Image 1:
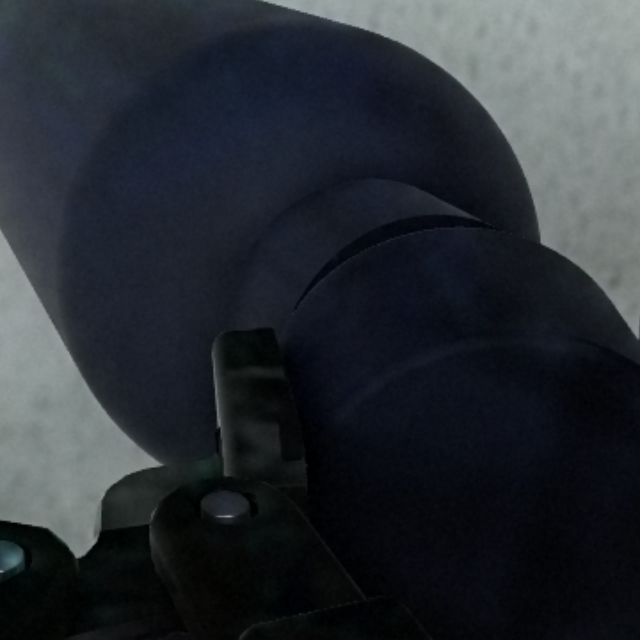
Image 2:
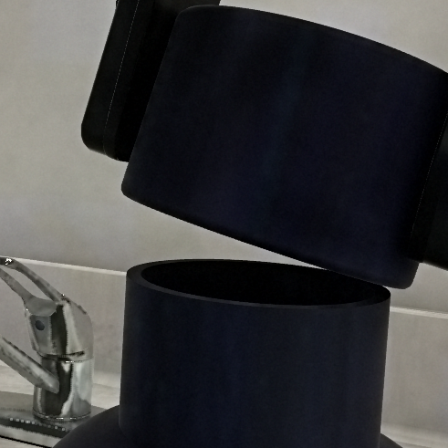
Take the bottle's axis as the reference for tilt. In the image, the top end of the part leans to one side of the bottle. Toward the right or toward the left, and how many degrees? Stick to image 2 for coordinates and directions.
Toward the right, 14.6°

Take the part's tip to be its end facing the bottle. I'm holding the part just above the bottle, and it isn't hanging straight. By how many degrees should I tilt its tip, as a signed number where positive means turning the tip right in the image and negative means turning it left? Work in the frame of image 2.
14.6°

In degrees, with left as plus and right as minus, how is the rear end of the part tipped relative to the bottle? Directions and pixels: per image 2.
-14.6°

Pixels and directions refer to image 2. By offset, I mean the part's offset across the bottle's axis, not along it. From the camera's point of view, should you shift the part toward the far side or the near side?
The near side

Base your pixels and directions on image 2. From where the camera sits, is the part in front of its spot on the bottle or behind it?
behind

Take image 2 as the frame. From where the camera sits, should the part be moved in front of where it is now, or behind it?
in front

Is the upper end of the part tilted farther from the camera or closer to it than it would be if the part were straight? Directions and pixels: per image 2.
farther

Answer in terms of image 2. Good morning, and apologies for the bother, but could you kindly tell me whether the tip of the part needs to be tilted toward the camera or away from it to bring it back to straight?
Away

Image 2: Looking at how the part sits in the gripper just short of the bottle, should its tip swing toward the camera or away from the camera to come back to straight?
Its tip should swing 4.6° away from the camera.
